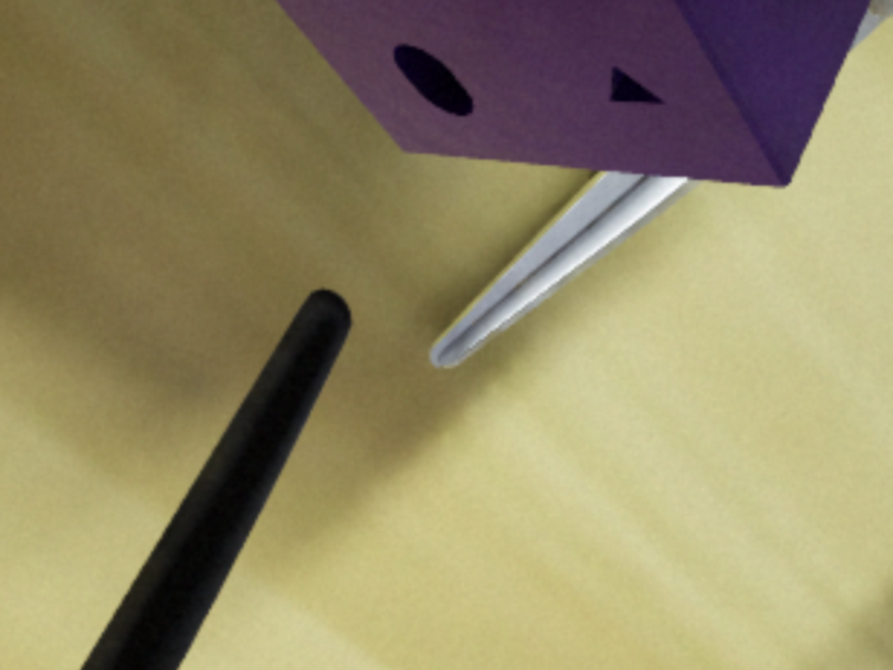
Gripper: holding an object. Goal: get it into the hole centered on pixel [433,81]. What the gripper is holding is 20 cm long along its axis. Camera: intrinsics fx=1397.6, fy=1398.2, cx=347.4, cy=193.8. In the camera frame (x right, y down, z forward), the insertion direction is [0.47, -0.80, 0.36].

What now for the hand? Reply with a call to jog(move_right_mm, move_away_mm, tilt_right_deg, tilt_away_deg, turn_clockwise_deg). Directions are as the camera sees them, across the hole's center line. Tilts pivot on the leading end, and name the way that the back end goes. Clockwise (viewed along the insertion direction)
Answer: jog(-1.7, -6.3, 0, 0, 0)
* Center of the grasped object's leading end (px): (338, 296)
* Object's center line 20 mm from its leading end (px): (189, 562)
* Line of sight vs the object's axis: 73°
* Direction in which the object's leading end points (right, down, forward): [0.47, -0.81, 0.36]
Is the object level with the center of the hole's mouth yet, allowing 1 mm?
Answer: No
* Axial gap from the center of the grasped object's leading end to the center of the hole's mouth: 1.5 cm
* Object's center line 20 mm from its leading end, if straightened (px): (188, 561)
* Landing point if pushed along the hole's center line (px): (434, 128)
